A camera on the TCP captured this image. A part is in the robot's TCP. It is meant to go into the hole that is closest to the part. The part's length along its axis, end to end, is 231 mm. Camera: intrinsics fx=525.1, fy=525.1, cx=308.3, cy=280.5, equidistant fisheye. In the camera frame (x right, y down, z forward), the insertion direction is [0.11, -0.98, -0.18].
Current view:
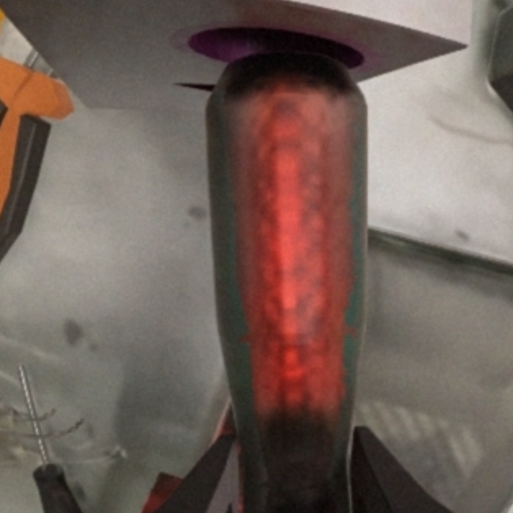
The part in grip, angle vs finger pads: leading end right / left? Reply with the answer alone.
left

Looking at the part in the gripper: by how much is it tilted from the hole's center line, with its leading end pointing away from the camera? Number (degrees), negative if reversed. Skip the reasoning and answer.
4

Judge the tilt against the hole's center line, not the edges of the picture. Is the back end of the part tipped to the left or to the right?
right
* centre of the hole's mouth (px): [275, 52]
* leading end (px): [283, 62]
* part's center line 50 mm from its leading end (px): [299, 325]
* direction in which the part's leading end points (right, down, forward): [-0.06, -0.99, -0.13]
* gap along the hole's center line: 2.0 mm
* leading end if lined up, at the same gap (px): [274, 62]
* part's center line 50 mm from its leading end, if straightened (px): [257, 321]
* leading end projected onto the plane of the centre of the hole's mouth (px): [284, 52]
